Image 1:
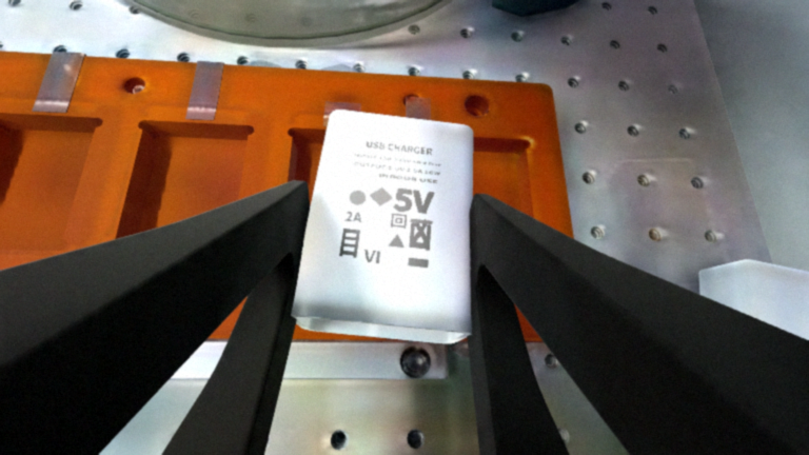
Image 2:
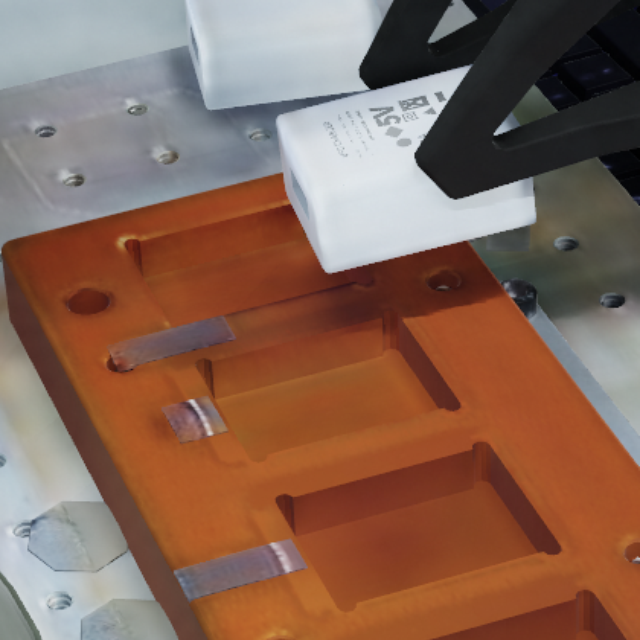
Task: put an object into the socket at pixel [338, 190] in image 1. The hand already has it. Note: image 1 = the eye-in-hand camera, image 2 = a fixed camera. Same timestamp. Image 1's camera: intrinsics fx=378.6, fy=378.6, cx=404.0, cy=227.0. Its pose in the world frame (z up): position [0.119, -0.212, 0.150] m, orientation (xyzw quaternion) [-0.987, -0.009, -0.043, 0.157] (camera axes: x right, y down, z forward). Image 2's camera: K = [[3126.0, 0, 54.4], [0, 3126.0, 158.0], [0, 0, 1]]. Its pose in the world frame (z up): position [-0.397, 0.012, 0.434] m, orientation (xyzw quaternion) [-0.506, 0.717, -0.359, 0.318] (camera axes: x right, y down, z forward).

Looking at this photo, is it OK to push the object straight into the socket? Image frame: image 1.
No. Swing the object's tail end 3° toward the camera, pivoting on its leading end. Turn it 5° counterclockwise, as seen from its tail end. Move the object 13.3 mm left and 27.7 mm away from the camera. Then slide it straight in.
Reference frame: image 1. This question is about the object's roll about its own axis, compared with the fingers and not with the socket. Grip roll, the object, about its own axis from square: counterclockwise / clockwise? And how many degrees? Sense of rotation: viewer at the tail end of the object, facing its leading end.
2° clockwise
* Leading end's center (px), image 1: (388, 244)
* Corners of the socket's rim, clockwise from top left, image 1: (288, 126), (396, 132), (394, 259), (273, 256)
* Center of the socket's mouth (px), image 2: (326, 384)
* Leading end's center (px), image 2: (408, 211)
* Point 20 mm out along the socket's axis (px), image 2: (321, 308)
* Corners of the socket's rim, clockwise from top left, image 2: (191, 361), (395, 309), (465, 408), (251, 464)
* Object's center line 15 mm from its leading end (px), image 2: (402, 154)
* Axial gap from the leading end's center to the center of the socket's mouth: 27.2 mm
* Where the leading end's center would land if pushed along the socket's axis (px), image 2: (412, 314)
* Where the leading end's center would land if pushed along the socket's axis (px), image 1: (384, 267)
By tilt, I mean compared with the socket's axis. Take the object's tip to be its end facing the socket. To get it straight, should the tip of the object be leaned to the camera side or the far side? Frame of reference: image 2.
Lean it 2° to the camera side.
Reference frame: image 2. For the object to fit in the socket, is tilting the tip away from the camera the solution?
No
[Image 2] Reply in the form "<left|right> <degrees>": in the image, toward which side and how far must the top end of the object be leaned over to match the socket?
right 3
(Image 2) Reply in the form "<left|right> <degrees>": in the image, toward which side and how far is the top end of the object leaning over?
left 3
